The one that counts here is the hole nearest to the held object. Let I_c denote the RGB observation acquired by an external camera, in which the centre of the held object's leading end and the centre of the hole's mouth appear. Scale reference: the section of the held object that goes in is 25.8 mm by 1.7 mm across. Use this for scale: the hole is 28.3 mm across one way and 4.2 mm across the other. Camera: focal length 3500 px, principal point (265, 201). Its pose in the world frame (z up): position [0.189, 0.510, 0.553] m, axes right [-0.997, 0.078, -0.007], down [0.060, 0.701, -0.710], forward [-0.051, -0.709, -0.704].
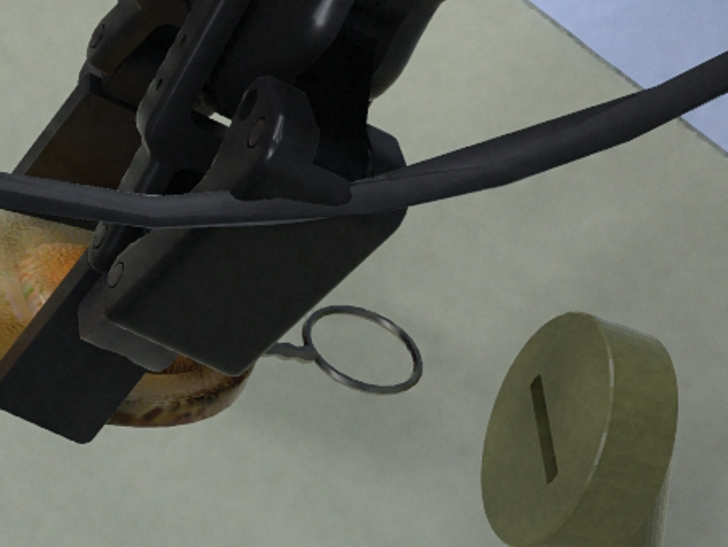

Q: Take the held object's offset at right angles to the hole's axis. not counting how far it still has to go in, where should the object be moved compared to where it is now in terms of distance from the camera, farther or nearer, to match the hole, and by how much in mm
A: farther, 3.5 mm

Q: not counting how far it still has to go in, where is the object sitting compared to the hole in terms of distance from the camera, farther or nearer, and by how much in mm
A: nearer, 3.5 mm

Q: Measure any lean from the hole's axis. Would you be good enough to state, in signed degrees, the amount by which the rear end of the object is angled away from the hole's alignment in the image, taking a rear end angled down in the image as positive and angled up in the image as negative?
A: +7°

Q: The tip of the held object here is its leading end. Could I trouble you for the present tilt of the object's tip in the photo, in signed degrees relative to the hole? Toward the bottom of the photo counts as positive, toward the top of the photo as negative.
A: -7°

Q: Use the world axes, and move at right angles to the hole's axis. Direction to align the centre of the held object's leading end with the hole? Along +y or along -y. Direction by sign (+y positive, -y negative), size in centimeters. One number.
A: 0.13

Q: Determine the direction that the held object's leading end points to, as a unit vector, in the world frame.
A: [-0.94, -0.01, -0.35]

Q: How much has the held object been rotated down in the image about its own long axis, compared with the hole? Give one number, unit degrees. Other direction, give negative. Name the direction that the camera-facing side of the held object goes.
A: -6

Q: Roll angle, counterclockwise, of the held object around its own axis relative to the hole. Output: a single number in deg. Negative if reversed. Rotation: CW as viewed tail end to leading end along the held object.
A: 6

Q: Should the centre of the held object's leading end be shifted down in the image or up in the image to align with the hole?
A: Down

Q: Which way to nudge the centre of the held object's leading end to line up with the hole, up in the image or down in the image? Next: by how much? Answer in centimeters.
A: Down, 0.58 cm

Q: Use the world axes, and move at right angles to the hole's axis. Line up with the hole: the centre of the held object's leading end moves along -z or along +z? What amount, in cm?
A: -z, 0.59 cm

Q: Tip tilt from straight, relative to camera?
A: 5° toward the camera.

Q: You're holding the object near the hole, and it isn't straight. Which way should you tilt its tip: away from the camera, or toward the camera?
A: away

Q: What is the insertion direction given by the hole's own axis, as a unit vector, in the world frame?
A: [-0.88, 0.00, -0.48]
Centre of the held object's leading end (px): (421, 360)
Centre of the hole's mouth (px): (543, 428)
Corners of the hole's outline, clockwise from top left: (539, 371), (558, 474), (547, 486), (529, 384)
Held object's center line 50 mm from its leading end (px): (188, 318)
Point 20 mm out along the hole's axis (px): (460, 402)
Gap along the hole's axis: 3.29 cm
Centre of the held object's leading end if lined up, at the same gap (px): (406, 385)
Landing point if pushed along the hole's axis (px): (559, 403)
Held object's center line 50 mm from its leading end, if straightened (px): (202, 291)
